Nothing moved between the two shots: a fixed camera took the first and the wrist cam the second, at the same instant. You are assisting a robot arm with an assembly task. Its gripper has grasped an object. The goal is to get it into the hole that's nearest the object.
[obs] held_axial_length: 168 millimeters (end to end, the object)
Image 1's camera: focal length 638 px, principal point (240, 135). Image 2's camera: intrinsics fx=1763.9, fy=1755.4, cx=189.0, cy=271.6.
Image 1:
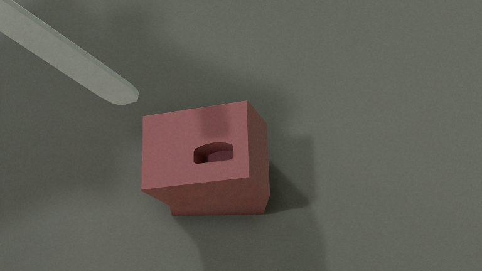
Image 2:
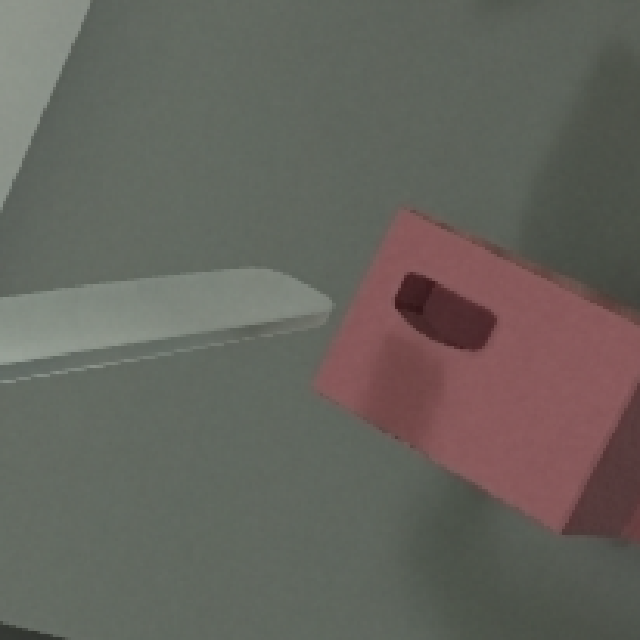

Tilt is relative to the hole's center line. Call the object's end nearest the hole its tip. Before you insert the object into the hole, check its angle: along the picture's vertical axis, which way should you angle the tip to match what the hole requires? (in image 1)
Up
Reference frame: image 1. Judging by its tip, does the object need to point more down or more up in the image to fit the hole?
up
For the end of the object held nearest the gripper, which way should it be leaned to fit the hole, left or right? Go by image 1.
right
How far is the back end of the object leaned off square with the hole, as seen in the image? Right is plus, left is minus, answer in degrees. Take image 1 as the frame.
-11°
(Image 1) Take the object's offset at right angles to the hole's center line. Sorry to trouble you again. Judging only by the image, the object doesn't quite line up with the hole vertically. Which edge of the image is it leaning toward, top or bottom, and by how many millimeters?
Top, 0.7 mm
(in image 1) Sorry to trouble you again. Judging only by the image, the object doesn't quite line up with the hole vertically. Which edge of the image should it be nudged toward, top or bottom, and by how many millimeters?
Bottom, 0.7 mm
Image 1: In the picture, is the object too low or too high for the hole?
It's too high in the picture.
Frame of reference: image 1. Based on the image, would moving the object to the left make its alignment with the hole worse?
Yes
